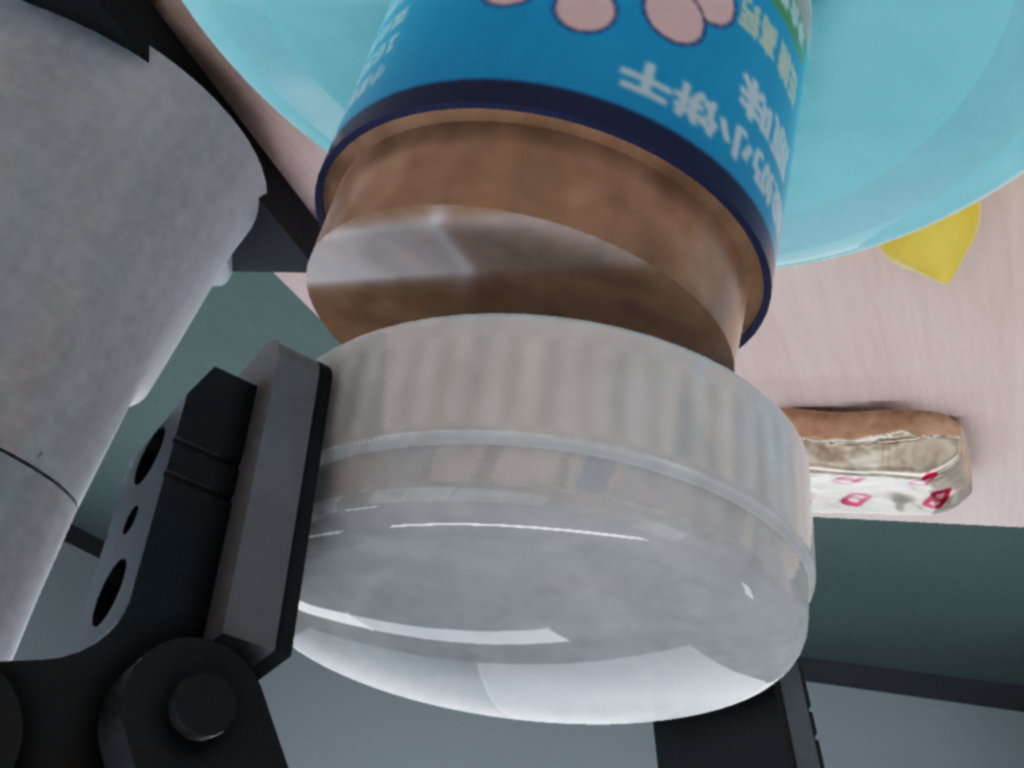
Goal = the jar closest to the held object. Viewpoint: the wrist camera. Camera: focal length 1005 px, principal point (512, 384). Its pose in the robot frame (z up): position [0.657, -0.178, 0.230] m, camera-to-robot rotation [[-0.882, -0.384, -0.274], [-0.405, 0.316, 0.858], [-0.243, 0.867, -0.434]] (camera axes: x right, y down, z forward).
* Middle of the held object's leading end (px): (537, 473)
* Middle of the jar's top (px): (515, 343)
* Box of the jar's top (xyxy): [305, 204, 734, 442]
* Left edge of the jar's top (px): (304, 286)
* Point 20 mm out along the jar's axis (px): (479, 469)
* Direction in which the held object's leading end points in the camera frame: [0.11, -0.82, 0.56]
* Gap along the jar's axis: 18.5 mm
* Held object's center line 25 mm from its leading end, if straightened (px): (490, 656)
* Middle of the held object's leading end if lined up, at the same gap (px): (481, 459)

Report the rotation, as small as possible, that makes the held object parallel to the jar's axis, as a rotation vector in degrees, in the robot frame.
[-10, 4, 0]

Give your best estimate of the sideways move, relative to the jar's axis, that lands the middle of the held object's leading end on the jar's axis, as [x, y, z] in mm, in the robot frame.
[7.1, 3.1, 0.0]

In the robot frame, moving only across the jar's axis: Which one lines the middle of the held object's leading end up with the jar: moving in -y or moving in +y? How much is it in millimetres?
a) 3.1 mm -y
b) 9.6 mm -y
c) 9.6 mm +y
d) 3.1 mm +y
d

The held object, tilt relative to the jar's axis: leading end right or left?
Left

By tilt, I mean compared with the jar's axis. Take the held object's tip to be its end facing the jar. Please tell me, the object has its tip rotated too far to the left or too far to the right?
Too far to the left.

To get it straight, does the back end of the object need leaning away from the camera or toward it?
Away from the camera

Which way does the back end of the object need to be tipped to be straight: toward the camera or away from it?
The back end needs to be tipped away from the camera.

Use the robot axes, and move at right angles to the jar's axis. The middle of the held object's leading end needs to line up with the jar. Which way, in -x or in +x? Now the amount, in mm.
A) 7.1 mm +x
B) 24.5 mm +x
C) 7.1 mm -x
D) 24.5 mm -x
A
